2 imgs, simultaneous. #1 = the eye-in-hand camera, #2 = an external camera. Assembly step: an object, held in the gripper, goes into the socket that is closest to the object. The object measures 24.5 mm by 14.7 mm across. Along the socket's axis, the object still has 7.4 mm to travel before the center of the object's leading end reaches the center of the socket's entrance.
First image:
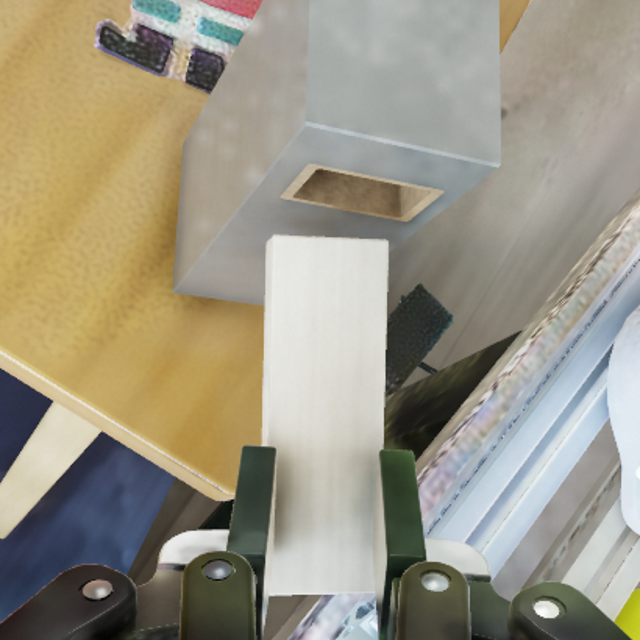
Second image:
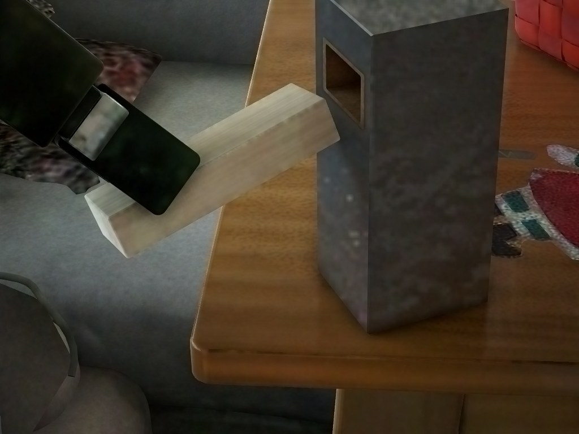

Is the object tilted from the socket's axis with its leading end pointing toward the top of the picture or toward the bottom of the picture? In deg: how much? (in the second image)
16° up
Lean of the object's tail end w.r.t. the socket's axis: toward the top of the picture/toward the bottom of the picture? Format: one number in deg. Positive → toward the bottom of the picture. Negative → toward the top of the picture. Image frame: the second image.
16
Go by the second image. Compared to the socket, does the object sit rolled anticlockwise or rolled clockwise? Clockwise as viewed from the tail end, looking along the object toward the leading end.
anticlockwise
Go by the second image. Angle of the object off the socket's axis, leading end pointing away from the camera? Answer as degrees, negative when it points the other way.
-2
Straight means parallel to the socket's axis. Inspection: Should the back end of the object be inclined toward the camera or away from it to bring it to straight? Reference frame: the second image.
The back end should be inclined 2° toward the camera.
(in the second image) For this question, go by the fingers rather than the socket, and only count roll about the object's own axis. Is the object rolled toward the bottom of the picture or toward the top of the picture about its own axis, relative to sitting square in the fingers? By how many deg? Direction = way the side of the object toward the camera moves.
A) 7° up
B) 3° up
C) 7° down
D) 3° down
C
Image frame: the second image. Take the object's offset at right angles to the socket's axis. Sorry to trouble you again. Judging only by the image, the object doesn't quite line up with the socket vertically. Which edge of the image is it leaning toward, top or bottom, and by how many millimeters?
Bottom, 6.6 mm
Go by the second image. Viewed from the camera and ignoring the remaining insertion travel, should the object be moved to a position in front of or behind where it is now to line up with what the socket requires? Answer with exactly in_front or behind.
in_front
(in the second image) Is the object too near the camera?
No
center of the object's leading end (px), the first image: [326, 240]
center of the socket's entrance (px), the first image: [361, 194]
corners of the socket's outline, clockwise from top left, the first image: [317, 168], [432, 191], [400, 218], [291, 197]
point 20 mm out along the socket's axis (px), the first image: [359, 285]
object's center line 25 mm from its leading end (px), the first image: [323, 356]
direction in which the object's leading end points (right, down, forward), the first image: [0.03, -1.00, -0.03]
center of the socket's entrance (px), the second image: [342, 82]
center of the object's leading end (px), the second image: [316, 110]
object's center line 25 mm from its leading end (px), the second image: [247, 148]
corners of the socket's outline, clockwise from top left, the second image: [325, 43], [360, 76], [360, 123], [326, 88]
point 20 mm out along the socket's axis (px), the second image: [282, 95]
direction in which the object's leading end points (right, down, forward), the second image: [0.84, -0.48, 0.25]
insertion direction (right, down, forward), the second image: [0.92, -0.22, 0.32]
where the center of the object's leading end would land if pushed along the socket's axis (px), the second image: [337, 105]
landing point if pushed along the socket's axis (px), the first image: [327, 208]
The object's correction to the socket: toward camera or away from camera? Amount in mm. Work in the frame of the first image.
Toward camera, 7.7 mm.
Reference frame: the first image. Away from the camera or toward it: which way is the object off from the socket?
away
